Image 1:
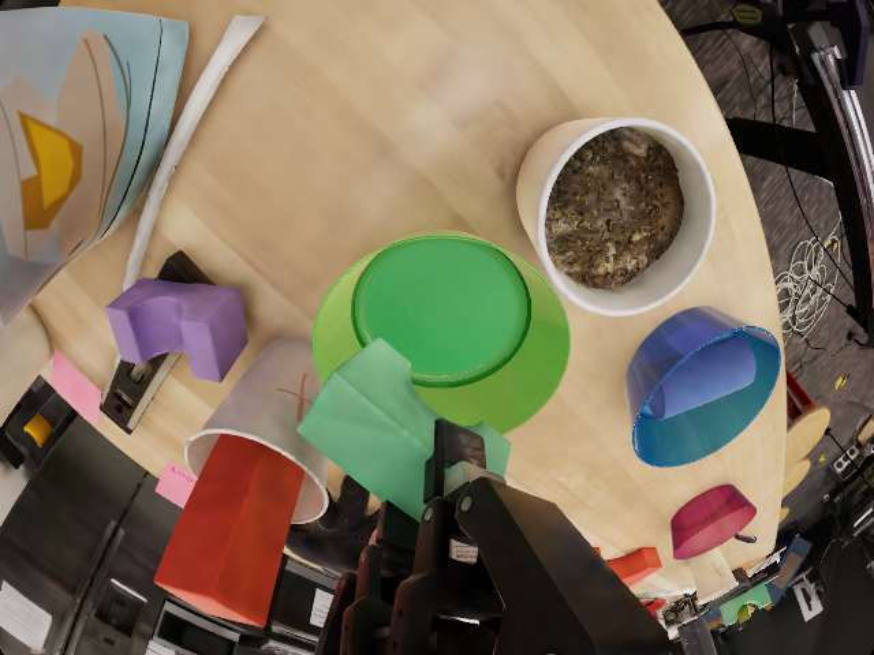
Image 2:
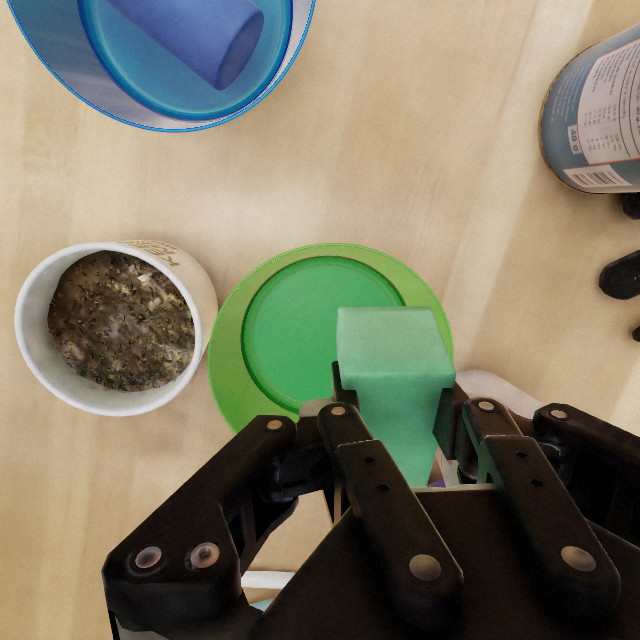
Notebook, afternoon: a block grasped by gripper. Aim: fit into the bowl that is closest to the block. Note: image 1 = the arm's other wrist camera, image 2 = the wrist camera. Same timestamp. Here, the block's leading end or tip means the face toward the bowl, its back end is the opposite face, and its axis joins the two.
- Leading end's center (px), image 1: [423, 416]
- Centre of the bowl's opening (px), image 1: [441, 364]
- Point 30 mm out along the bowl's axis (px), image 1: [441, 411]
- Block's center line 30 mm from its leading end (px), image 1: [398, 455]
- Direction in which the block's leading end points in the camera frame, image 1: [0.29, -0.30, 0.91]
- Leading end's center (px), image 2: [376, 373]
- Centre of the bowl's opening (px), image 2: [332, 367]
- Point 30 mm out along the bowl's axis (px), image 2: [337, 395]
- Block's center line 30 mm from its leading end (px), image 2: [386, 427]
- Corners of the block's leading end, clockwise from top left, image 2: [337, 305], [431, 304], [407, 427], [333, 428]
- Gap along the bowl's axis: 16.0 mm
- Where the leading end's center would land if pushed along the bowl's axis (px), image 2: [371, 360]
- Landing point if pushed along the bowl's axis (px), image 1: [424, 393]
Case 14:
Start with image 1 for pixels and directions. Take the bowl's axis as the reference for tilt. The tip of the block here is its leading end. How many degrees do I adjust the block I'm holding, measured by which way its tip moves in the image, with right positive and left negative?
-17°
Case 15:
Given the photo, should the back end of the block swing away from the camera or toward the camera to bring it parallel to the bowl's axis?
Away
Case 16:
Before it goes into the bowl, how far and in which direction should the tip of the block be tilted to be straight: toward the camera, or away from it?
13° toward the camera
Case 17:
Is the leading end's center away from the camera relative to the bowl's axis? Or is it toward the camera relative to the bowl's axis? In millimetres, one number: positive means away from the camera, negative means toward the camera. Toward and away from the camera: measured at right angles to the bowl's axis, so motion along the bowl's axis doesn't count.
17.6
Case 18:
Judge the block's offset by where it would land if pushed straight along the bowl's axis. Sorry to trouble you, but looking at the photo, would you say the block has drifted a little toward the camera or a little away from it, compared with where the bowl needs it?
away
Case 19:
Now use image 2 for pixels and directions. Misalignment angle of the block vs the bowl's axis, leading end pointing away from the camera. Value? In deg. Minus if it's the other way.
-20
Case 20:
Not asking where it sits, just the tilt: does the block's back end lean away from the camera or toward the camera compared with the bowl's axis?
Away
